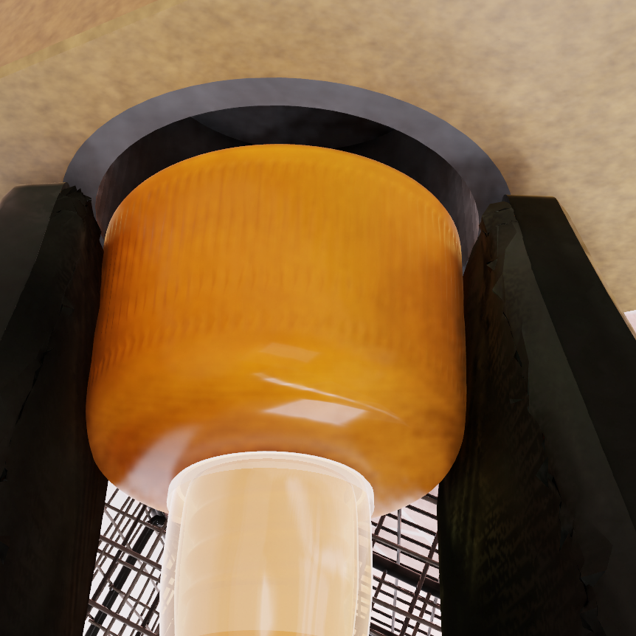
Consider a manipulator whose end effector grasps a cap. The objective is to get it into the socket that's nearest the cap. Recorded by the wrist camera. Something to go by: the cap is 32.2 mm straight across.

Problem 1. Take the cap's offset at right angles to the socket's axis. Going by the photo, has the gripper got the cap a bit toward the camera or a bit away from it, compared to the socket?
A bit toward the camera, 3 mm.
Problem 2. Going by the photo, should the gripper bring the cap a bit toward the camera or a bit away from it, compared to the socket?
A bit away from the camera, 3 mm.
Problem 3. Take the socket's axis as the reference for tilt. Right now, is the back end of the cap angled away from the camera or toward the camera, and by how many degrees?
Toward the camera, 3 degrees
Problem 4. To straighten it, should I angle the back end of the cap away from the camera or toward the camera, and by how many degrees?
Away from the camera, 3 degrees
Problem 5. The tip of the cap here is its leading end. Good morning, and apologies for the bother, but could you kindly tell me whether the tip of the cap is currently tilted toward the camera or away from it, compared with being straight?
Away
